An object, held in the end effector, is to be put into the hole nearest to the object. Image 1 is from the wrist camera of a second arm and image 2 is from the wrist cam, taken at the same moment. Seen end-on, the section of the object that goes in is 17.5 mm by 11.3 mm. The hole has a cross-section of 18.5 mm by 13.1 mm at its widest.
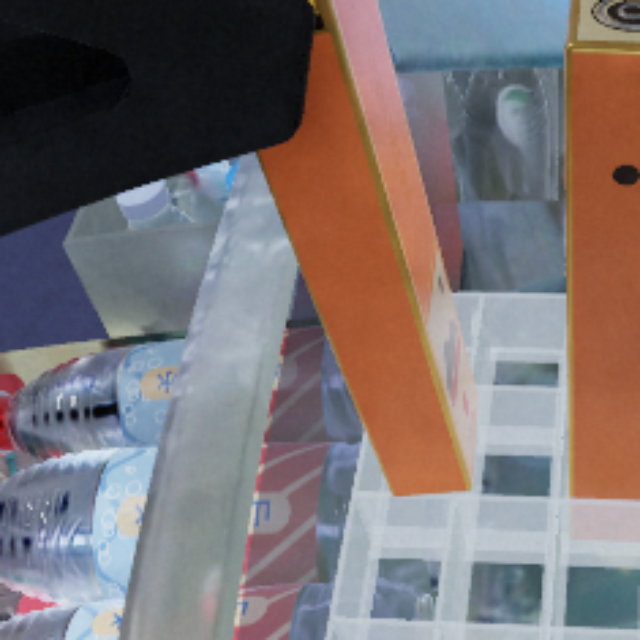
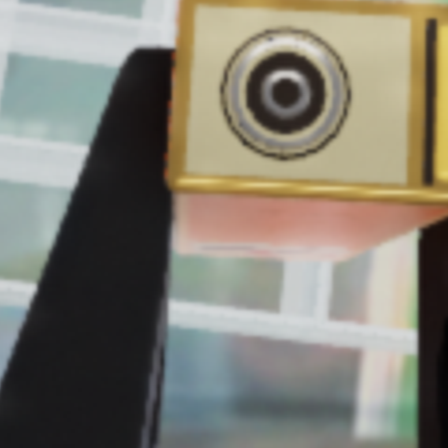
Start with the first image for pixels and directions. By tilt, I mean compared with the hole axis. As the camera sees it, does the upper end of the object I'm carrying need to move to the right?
Yes

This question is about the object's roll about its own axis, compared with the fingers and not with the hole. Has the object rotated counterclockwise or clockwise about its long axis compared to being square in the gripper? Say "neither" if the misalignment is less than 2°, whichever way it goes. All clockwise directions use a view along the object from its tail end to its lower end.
neither

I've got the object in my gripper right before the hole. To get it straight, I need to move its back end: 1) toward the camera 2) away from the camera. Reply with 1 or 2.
1

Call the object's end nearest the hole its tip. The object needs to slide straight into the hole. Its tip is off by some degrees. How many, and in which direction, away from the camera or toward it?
5 degrees, toward the camera.

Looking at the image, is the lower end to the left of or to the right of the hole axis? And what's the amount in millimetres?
Right, 3.0 mm

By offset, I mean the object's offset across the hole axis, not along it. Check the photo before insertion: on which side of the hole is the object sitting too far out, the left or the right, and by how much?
The right, 3.0 mm

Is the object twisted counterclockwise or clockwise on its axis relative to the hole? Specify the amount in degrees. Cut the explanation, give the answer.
Counterclockwise, 4°

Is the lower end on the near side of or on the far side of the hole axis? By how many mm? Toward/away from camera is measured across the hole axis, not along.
Near side, 3.6 mm

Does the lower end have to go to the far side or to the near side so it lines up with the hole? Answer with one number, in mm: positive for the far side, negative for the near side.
+3.6
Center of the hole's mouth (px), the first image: (412, 437)
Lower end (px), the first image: (436, 446)
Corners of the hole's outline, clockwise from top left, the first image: (378, 387), (465, 388), (450, 493), (357, 490)
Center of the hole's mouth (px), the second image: (231, 239)
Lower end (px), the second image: (262, 200)
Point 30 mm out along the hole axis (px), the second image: (265, 187)
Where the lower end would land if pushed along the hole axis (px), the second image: (260, 202)
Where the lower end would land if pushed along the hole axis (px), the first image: (437, 452)

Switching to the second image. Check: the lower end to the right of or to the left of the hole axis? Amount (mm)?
Right, 2.9 mm

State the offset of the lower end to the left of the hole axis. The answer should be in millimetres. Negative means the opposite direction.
-2.9

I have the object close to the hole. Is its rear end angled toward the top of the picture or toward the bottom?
Bottom
